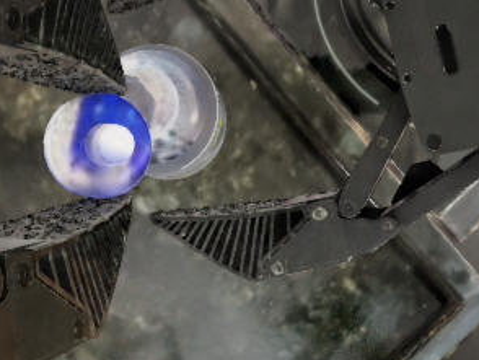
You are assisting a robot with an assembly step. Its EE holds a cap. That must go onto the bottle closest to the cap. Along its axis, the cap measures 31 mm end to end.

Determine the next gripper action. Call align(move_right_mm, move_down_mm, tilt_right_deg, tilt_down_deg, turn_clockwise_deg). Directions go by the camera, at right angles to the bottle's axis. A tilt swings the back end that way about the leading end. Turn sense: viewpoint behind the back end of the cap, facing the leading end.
align(5.0, -12.4, -21, 1, 0)
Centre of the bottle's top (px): (117, 109)
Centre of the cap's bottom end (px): (91, 146)
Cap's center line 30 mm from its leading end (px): (115, 144)
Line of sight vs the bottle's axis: 8 degrees
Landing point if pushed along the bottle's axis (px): (102, 146)
